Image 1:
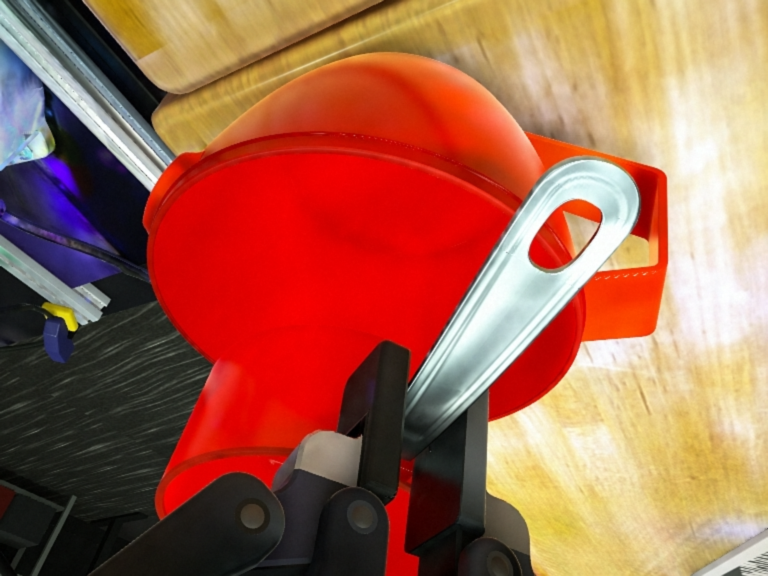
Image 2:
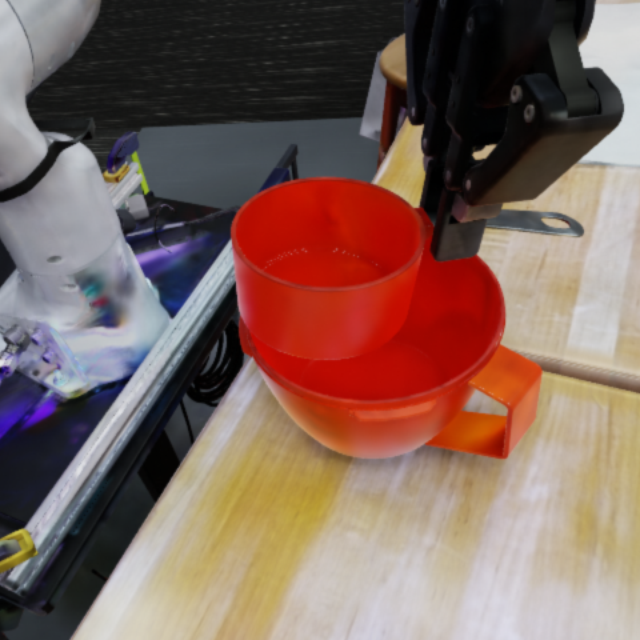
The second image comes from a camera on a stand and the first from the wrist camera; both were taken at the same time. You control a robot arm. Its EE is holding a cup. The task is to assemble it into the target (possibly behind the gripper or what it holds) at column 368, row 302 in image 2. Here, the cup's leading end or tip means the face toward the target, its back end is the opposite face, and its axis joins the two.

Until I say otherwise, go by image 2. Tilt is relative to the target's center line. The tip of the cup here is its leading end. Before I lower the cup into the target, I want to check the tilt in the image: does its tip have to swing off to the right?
Yes

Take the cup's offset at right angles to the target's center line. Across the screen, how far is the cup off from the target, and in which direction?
24 mm to the left

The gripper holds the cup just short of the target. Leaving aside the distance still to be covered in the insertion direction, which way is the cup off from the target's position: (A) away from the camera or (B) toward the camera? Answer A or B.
B

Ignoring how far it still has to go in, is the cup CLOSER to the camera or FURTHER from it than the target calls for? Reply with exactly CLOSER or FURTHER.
CLOSER

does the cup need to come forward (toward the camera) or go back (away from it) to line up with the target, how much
back, 14 mm

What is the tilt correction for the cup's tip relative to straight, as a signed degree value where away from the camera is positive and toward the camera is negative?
+2°

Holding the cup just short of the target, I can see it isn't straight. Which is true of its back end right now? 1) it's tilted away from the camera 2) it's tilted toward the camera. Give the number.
1

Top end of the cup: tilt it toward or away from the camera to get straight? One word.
toward
